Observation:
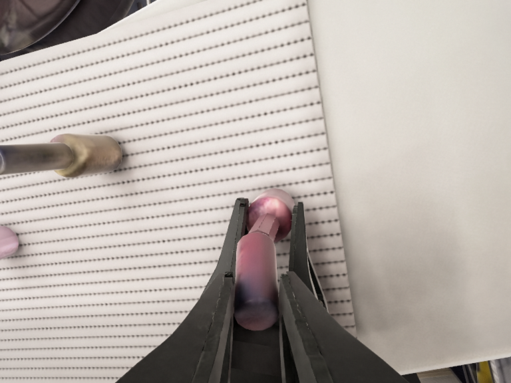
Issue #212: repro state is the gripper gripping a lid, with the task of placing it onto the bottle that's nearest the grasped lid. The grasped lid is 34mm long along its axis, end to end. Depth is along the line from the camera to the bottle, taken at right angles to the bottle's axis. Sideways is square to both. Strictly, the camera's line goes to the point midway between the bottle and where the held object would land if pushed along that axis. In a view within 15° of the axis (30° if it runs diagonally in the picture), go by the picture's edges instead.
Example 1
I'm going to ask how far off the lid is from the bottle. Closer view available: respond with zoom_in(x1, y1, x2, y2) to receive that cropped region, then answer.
zoom_in(160, 180, 320, 340)
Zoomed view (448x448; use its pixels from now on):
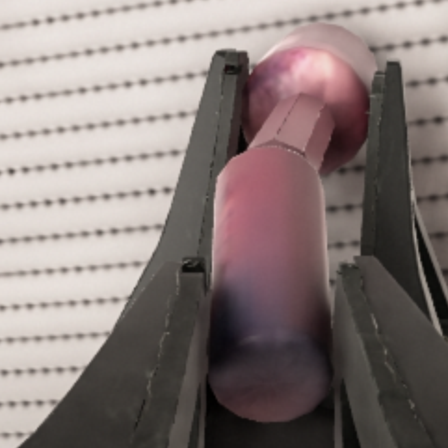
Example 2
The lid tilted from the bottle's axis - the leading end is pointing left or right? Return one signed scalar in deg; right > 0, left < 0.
-16
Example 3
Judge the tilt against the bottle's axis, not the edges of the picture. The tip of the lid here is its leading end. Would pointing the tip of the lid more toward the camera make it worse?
Yes
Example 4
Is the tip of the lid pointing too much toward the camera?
Yes
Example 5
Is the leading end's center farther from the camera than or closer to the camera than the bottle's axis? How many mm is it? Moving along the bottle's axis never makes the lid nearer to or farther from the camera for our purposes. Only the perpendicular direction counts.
0.2 mm closer
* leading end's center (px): [269, 188]
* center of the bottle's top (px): [275, 178]
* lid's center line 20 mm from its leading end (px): [270, 290]
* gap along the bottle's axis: 5.3 mm
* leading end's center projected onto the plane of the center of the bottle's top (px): [275, 176]
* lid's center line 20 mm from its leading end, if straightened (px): [240, 247]
